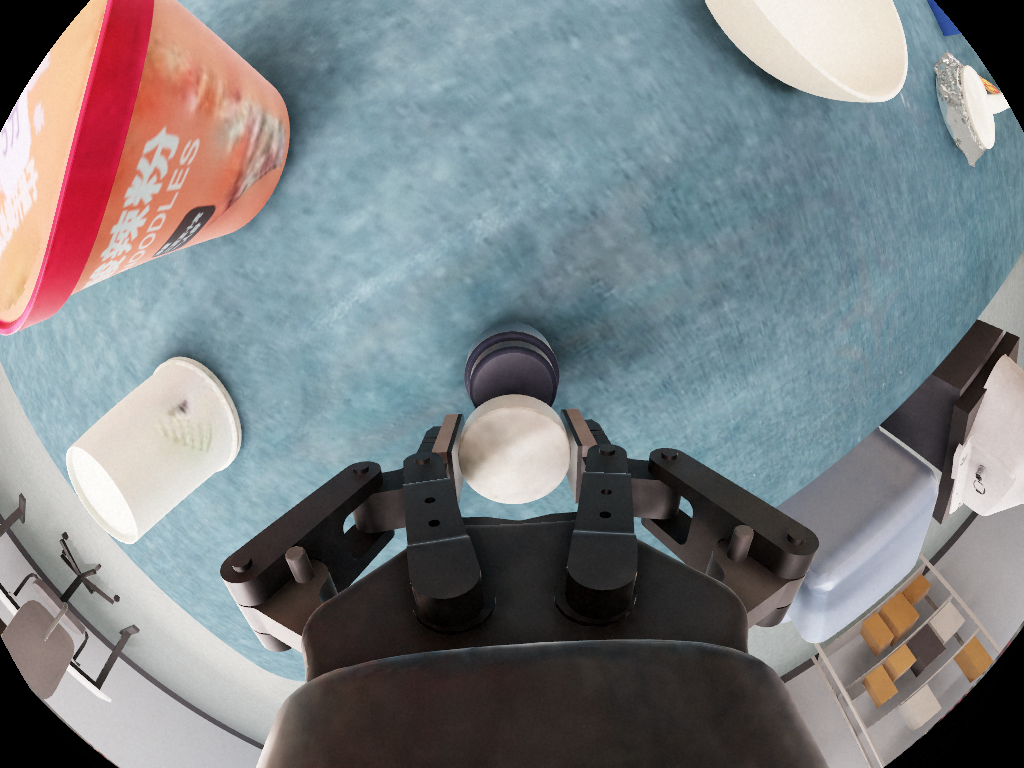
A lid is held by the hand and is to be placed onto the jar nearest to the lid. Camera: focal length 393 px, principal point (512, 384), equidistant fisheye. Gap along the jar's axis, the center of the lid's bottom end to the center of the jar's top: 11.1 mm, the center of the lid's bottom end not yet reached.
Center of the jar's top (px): (513, 390)
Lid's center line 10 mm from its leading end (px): (514, 456)
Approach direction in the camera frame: [-0.05, -0.38, 0.92]
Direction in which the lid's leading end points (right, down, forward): [-0.03, -0.34, 0.94]
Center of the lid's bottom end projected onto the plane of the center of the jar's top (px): (512, 428)

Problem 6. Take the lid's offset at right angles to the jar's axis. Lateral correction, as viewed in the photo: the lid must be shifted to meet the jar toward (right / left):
Right

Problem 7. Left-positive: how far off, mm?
2.2 mm

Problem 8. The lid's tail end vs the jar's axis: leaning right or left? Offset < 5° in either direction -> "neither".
neither

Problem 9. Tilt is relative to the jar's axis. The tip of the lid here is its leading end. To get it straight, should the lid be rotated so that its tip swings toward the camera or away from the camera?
Toward the camera

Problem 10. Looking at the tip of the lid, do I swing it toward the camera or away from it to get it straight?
Toward

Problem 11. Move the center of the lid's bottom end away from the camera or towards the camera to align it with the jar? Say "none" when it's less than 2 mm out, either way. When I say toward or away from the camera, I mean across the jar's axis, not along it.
Towards

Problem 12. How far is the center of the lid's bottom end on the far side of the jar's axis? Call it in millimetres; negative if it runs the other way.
+16.6
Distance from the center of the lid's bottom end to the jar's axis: 16.8 mm
